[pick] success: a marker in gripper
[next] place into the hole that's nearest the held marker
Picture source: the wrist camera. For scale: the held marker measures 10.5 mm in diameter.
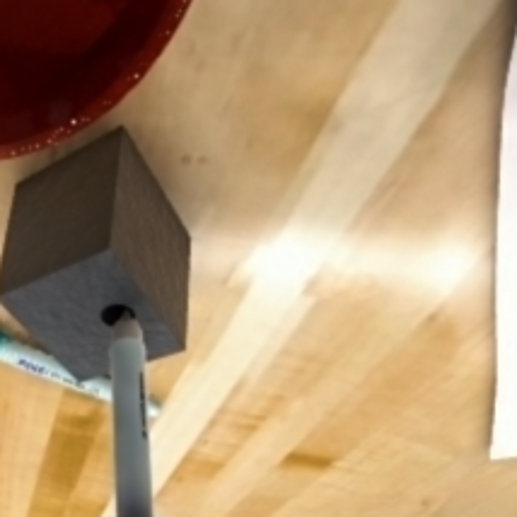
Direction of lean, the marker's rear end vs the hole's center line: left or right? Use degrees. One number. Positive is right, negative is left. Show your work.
Leading end at (125, 310)
50 mm back along its center line: (131, 450)
If it were straight, that would be at (112, 449)
The difference has a component of 18.9 px right
At about 3.61 px/mm, that's 18.9 / 3.61 = 5.2 mm
Its rear end leans asin(5.2 / 50) = 6° that way, so its leading end points left
Answer: +6
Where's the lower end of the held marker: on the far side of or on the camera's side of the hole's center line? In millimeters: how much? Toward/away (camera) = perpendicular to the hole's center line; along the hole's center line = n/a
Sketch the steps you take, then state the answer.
Leading end at (125, 310), hole at (117, 316)
Gap along the axis ≈ 1.4 mm
Pushed straight in, it lands at (126, 306)
Its miss has a component of 9.9 px towards the camera
Scale that way ≈ 2.2 px/mm
Offset = 9.9 / 2.2 = 4.5 mm
Answer: 4.5 mm to the camera's side
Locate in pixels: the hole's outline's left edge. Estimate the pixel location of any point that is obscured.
(100, 315)
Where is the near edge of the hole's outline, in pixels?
(118, 304)
